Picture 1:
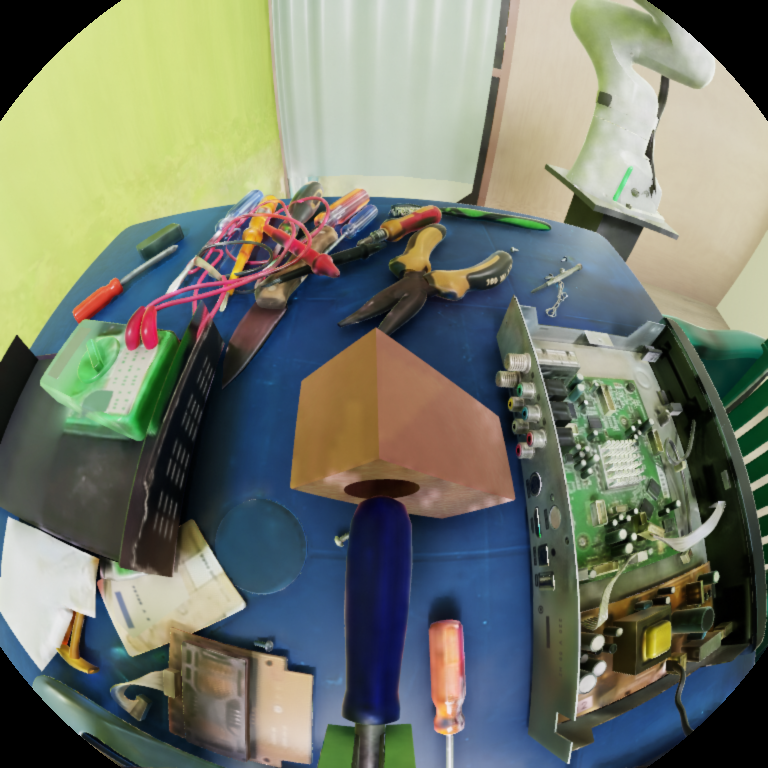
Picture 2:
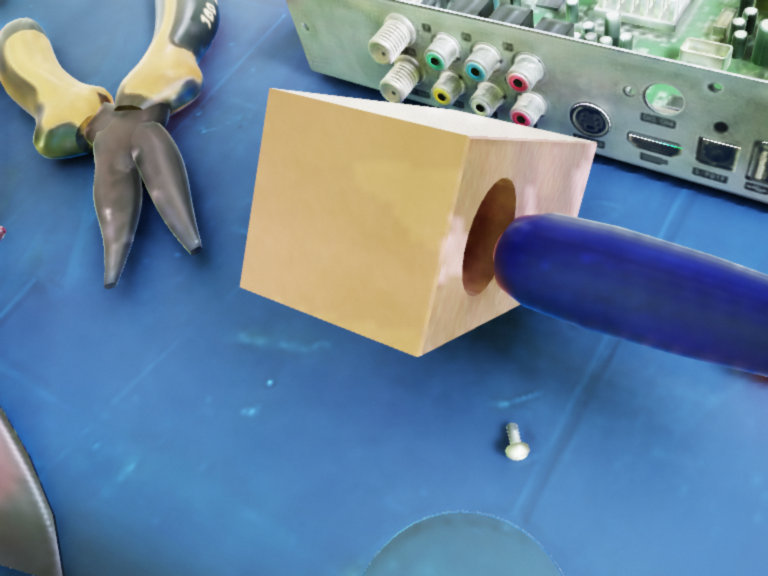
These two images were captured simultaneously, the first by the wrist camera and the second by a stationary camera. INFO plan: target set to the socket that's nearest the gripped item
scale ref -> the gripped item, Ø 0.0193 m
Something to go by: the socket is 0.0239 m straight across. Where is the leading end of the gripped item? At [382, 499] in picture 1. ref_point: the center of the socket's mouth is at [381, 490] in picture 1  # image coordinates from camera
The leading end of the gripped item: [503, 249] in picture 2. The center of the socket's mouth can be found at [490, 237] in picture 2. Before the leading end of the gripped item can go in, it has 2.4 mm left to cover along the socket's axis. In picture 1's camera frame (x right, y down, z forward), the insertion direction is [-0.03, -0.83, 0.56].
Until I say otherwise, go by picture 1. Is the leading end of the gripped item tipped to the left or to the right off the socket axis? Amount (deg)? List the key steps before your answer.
Leading end at [382, 499]
50 mm back along its center line: [373, 657]
If it were straight, that would be at [387, 653]
The difference has a component of 13.4 px to the left
At about 3.57 px/mm, that's 13.4 / 3.57 = 3.8 mm
Its back end leans asin(3.8 / 50) = 4° that way, so its leading end points to the right
Final answer: 4° right
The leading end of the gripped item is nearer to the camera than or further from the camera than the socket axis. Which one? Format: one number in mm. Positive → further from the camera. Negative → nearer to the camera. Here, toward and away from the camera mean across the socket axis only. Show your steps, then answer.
Picture 1: leading end at [382, 499], socket at [381, 490]
Picture 2: leading end at [503, 249], socket at [490, 237]
Let g be the gap along the axis, d the offset away from picture 1's camera, and s the offset to the right in picture 1
s ≈ 0.1 mm
In picture 1 it looks 3.1 mm out along the axis: 0.96 g + 0.26 d = 3.1
In picture 2 it looks 1.4 mm across the axis (down is positive): 0.53 d - 0.85 s = 1.4
Solving: g = 2.5 mm, d = 2.8 mm
Final answer: 2.8
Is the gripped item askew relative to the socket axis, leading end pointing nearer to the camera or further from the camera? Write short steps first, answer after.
If it were straight, the gripped item would be seen about 76° from end-on
It's seen about 68° from end-on
Its back end leans 76 - 68 = 8° nearer to the camera, so its leading end points further from the camera
Final answer: further
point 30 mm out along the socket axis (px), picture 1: [385, 585]
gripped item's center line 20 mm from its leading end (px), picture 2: [598, 277]
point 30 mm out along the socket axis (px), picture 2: [643, 284]
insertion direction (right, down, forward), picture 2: [-0.85, -0.30, 0.43]
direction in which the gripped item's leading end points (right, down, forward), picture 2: [-0.77, -0.28, 0.57]
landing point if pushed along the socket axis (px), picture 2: [492, 245]
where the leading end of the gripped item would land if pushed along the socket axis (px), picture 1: [382, 492]
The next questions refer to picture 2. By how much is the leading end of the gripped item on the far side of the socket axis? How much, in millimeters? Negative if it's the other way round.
2.5
